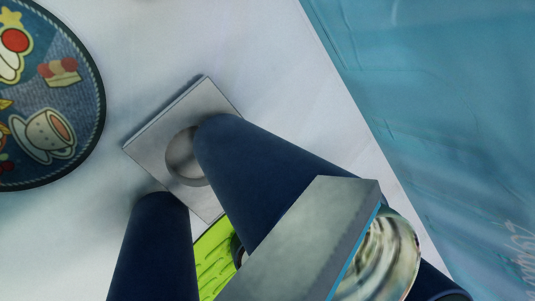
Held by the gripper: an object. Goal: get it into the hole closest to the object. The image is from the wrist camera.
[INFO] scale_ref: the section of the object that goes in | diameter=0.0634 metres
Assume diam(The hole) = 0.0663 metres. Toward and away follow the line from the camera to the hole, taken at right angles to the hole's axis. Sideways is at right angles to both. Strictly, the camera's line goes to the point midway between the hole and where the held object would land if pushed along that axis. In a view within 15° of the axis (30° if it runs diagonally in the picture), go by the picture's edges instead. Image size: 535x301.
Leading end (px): [224, 143]
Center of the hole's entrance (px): [199, 157]
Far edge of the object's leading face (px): [236, 169]
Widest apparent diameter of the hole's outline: 66 px
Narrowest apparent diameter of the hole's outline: 61 px
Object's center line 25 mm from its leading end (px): [230, 150]
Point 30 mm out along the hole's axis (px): [201, 166]
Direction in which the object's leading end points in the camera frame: [-0.38, -0.25, 0.89]
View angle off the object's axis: 19°

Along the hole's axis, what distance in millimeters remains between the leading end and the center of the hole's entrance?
Hard to tell at this size: roughly 0 to 20 mm. A closer look would help.
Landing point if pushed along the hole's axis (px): [223, 142]
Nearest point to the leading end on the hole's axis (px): [199, 159]

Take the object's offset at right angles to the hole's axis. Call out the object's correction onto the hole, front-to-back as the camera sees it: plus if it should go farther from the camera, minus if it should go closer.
+3.6 mm

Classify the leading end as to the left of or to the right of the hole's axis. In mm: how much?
Right, 28.7 mm

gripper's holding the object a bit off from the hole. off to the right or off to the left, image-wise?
to the right

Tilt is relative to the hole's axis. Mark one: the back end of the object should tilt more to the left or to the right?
left

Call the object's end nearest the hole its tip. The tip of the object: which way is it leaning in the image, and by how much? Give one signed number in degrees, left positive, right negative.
4°
